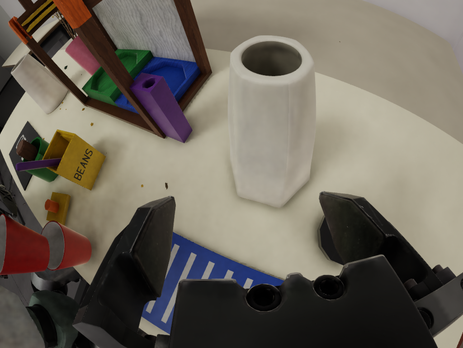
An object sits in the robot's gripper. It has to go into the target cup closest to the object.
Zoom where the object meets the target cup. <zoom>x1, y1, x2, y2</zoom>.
<zoom>0, 180, 120, 300</zoom>
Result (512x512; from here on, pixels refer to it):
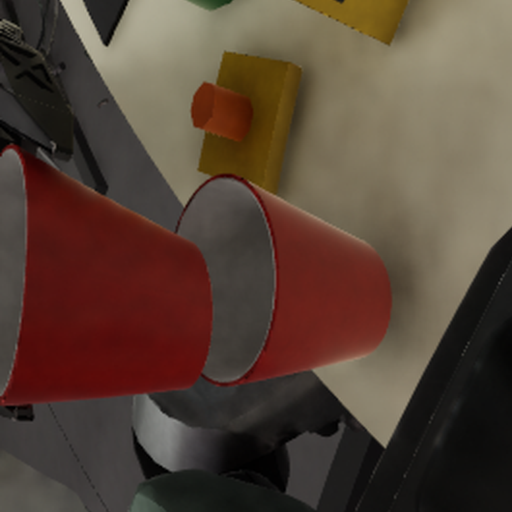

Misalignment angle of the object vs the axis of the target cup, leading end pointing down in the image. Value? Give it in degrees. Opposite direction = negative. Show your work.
Leading end at [181, 314]
30 mm back along its center line: [72, 292]
If it were straight, that would be at [77, 297]
The difference has a component of 4.0 px up in the image
At about 4.67 px/mm, that's 4.0 / 4.67 = 0.9 mm
Its tail end leans asin(0.9 / 30) = 2° that way, so its leading end points down in the image
Answer: 2

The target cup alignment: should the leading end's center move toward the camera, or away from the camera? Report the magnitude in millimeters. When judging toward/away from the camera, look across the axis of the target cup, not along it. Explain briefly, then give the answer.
Leading end at [181, 314], target cup at [218, 278]
Gap along the axis ≈ 15.7 mm
Pushed straight in, it lands at [231, 320]
Its miss has a component of 14.4 px toward the camera
Scale that way ≈ 2.1 px/mm
Offset = 14.4 / 2.1 = 6.9 mm
Answer: away, 6.9 mm

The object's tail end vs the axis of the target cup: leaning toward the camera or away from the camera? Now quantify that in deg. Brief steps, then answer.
Leading end at [181, 314]
30 mm back along its center line: [72, 292]
If it were straight, that would be at [77, 297]
The difference has a component of 5.7 px away from the camera
At about 1.79 px/mm, that's 5.7 / 1.79 = 3.2 mm
Its tail end leans asin(3.2 / 30) = 6° that way, so its leading end points toward the camera
Answer: away, 6 deg
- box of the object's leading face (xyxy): [153, 238, 213, 389]
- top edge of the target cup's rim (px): [224, 179]
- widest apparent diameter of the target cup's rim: 200 px
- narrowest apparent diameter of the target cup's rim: 102 px
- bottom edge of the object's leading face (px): [180, 389]
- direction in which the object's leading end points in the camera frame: [0.25, 0.37, 0.90]
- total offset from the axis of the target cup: 12.0 mm
